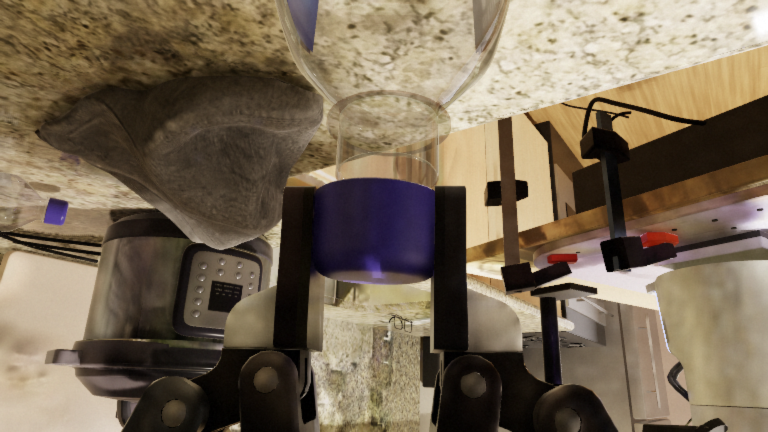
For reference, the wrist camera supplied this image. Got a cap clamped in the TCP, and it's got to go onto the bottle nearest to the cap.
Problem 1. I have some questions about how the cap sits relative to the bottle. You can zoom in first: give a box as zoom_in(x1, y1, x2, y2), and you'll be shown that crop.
zoom_in(290, 100, 510, 320)
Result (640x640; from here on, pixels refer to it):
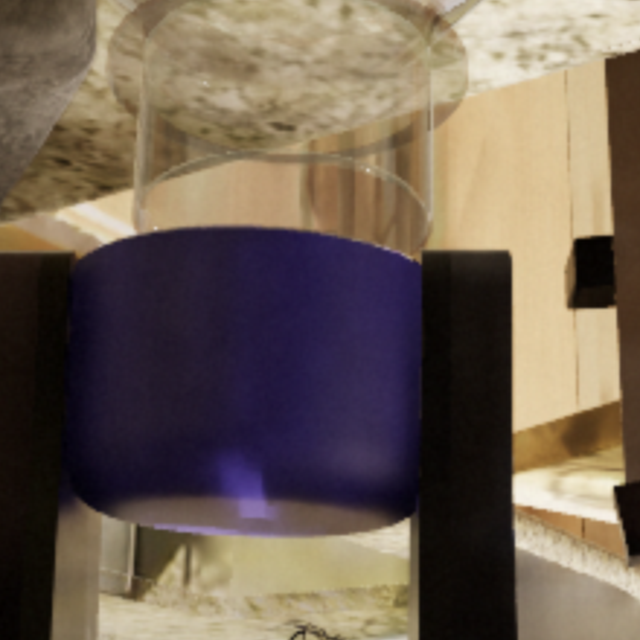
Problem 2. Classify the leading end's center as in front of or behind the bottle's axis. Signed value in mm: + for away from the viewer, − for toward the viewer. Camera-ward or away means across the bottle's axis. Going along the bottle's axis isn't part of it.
+2.5
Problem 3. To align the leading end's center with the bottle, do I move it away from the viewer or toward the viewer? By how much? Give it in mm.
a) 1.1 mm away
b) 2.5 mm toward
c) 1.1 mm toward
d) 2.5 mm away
b
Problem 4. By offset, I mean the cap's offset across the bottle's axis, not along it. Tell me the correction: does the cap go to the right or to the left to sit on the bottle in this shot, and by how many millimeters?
To the right, 1.9 millimeters
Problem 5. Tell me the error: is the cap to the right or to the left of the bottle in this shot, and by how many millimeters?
To the left, 1.9 millimeters
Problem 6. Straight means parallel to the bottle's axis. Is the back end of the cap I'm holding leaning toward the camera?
No.
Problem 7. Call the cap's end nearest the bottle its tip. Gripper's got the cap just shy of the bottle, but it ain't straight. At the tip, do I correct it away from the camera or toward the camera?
Away
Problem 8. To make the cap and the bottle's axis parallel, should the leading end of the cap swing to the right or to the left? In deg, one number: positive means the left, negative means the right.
+1
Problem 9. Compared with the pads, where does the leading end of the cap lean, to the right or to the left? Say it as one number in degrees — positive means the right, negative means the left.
+1
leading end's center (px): [257, 283]
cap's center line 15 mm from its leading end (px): [249, 457]
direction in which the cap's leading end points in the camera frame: [0.04, -0.97, 0.26]
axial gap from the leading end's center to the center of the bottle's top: 4.2 mm
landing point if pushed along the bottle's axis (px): [258, 238]
